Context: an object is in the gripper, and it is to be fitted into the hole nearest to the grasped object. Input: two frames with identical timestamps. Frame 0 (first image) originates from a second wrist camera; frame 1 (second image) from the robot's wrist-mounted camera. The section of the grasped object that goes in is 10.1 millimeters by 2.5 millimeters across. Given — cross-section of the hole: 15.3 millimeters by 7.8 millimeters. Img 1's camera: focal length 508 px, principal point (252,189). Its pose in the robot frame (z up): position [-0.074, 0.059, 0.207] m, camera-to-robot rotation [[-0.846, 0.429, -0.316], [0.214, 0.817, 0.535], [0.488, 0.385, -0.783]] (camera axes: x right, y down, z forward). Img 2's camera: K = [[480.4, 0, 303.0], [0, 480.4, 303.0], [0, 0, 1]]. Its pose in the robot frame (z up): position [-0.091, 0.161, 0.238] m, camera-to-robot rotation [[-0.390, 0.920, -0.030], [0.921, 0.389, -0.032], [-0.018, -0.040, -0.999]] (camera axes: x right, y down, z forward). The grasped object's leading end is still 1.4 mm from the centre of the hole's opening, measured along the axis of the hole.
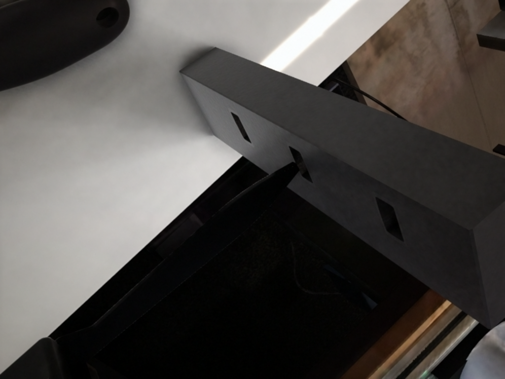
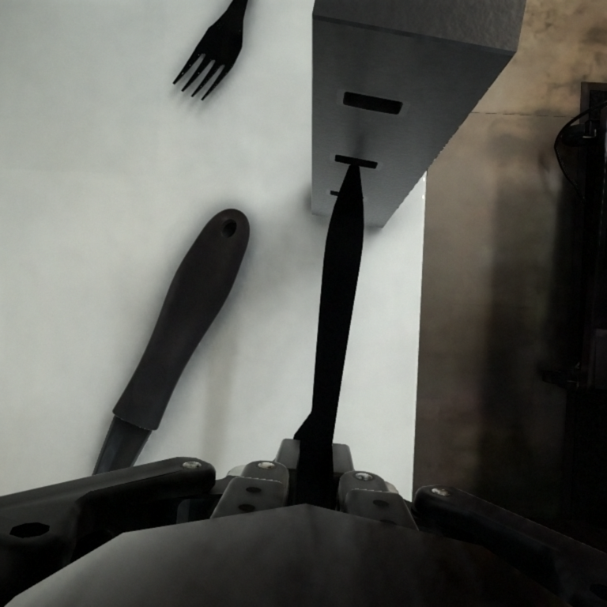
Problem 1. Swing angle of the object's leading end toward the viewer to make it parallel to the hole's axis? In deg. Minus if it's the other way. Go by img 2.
1
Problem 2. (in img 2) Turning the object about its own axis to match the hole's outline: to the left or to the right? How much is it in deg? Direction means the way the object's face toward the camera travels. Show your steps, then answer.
Across its leading end, its midline runs from (348,165) to (360,166)
Matched to the hole, that would run from (348,165) to (360,166)
So it's rolled about 0°
Final answer: 0°
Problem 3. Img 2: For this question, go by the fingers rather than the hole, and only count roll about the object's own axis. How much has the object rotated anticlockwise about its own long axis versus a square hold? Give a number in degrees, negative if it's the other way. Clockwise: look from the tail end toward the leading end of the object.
-1
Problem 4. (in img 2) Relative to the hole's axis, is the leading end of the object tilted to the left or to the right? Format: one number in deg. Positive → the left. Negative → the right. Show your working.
Leading end at (354,166)
50 mm back along its center line: (338,304)
If it were straight, that would be at (327,302)
The difference has a component of 11.1 px to the right
At about 2.83 px/mm, that's 11.1 / 2.83 = 3.9 mm
Its tail end leans asin(3.9 / 50) = 4° that way, so its leading end points to the left
Final answer: 4
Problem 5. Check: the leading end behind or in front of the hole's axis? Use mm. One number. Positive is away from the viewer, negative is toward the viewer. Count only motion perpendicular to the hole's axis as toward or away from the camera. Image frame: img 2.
0.6
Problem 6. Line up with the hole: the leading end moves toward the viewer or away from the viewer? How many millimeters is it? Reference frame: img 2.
0.6 mm toward
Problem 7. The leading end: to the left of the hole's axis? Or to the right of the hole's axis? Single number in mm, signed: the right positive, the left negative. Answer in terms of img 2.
-0.3
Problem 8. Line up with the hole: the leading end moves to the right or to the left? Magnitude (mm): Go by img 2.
0.3 mm right
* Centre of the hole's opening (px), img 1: (300,164)
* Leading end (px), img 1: (296,165)
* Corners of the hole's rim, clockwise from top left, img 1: (287,144), (299,152), (313,183), (301,176)
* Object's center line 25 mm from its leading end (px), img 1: (244,210)
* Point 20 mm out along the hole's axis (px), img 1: (257,197)
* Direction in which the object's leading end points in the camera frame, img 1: [0.75, -0.64, 0.17]
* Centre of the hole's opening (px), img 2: (355,161)
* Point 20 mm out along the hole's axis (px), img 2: (345,216)
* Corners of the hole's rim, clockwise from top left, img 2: (335,154), (378,162), (375,169), (334,161)
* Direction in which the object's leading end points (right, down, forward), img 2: [0.12, -0.99, 0.05]
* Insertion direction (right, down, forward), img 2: [0.20, -0.98, 0.04]
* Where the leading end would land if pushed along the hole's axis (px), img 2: (354,162)
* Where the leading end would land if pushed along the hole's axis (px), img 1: (299,163)
